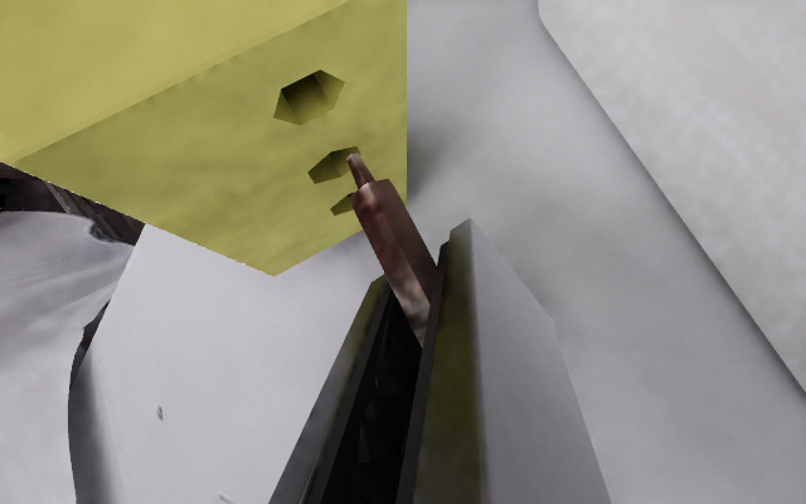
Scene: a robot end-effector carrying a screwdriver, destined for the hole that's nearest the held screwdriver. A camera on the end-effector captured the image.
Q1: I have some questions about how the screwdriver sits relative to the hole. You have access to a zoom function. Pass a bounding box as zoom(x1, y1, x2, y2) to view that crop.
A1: zoom(180, 60, 490, 370)
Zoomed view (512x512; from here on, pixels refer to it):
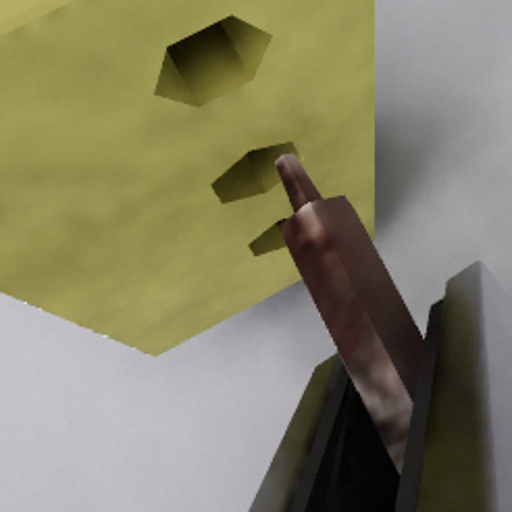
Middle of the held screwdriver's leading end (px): [285, 160]
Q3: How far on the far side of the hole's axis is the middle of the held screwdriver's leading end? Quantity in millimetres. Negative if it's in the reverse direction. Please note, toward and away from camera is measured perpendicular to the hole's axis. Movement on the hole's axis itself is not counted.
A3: -3.9
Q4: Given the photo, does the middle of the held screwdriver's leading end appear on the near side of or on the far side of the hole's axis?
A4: Near side
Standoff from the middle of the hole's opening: 1.9 mm
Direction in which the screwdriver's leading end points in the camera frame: [-0.44, -0.86, 0.25]
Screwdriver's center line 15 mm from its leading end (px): [350, 288]
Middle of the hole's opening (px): [258, 173]
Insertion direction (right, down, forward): [-0.48, -0.86, 0.17]
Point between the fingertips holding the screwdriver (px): [461, 402]
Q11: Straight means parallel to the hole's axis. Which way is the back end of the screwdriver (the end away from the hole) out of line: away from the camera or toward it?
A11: Toward it
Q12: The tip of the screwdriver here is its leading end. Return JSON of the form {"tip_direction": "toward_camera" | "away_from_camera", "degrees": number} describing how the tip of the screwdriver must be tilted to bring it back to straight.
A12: {"tip_direction": "toward_camera", "degrees": 5}
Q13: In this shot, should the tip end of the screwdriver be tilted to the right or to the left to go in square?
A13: It should be tilted to the left.
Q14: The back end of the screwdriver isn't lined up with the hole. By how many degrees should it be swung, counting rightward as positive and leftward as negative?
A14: +2°
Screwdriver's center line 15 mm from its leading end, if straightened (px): [357, 288]
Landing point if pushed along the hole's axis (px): [276, 144]
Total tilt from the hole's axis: 5 degrees
